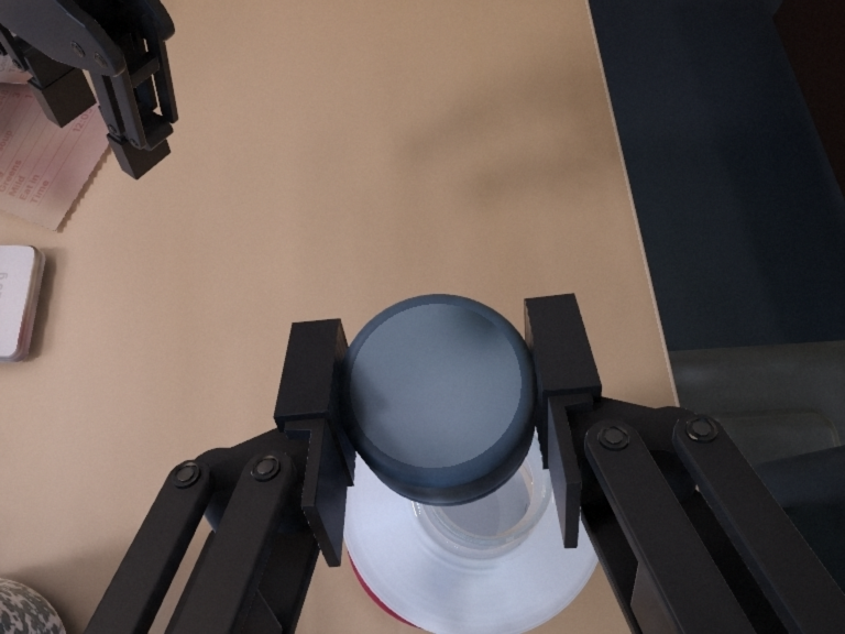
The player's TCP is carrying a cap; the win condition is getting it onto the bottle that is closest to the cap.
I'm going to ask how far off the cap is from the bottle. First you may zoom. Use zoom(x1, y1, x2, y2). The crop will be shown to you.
zoom(240, 244, 630, 634)
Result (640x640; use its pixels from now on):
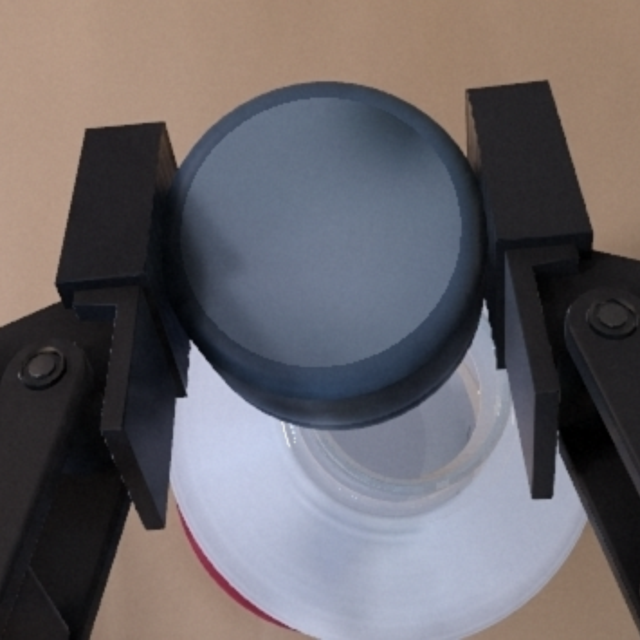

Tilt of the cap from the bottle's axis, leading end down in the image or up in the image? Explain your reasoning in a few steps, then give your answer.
Leading end at [335, 279]
10 mm back along its center line: [326, 250]
If it were straight, that would be at [339, 261]
The difference has a component of 10.5 px up in the image
At about 10.35 px/mm, that's 10.5 / 10.35 = 1.0 mm
Its tail end leans asin(1.0 / 10) = 6° that way, so its leading end points down in the image
=> Down

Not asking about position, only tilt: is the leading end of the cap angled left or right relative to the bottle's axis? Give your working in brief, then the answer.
Leading end at [335, 279]
10 mm back along its center line: [326, 250]
If it were straight, that would be at [339, 261]
The difference has a component of 12.3 px left
At about 10.43 px/mm, that's 12.3 / 10.43 = 1.2 mm
Its tail end leans asin(1.2 / 10) = 7° that way, so its leading end points right
=> Right

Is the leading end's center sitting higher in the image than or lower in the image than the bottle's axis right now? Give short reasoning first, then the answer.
Leading end at [335, 279], bottle at [408, 381]
Gap along the axis ≈ 17.4 mm
Pushed straight on, it lands at [330, 305]
Its miss has a component of 75.8 px up in the image
Scale that way ≈ 8.58 px/mm
Offset = 75.8 / 8.58 = 8.8 mm
=> Higher
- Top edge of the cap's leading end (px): [335, 143]
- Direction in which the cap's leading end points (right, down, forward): [0.12, 0.41, 0.90]
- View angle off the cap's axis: 17 degrees
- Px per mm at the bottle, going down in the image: 8.8
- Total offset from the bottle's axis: 12.7 mm
